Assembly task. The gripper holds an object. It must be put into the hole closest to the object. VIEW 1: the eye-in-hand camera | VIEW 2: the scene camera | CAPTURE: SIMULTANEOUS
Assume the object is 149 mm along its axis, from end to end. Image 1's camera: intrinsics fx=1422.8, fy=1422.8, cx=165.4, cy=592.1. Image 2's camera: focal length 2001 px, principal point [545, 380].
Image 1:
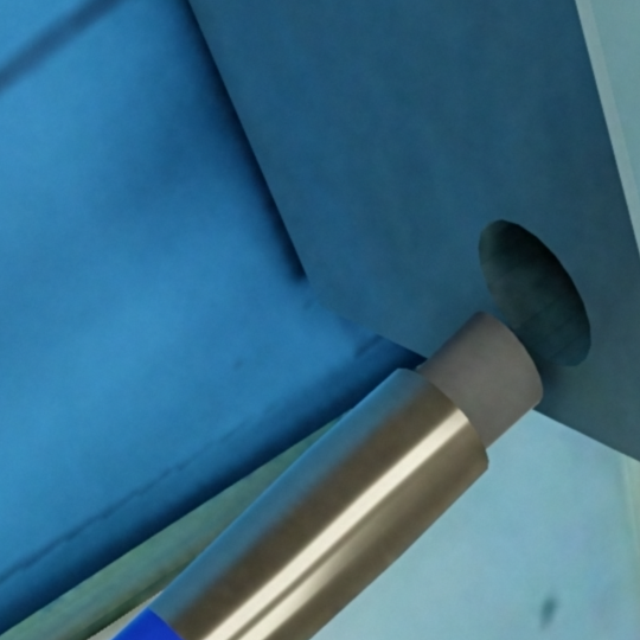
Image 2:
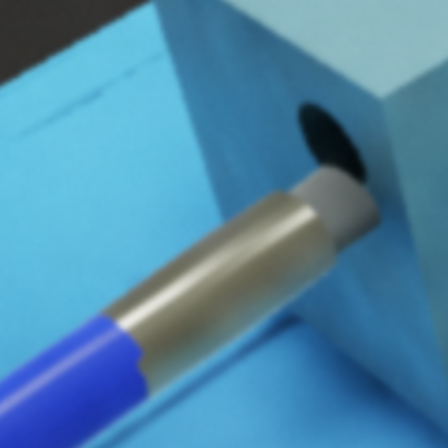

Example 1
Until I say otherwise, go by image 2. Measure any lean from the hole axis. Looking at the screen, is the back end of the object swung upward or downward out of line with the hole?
downward

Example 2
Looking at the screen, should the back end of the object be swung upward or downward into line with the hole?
upward

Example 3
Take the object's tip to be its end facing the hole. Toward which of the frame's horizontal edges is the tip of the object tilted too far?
Toward the top edge

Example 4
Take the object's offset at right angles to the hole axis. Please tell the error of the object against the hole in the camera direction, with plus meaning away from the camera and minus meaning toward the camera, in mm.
-2.0 mm

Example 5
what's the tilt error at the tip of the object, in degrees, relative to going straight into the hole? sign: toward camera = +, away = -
-6.3°

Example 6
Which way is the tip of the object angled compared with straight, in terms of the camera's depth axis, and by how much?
Away from the camera, 6.3°

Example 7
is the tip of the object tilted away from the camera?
yes

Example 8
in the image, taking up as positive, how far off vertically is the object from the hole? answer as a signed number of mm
-4.5 mm
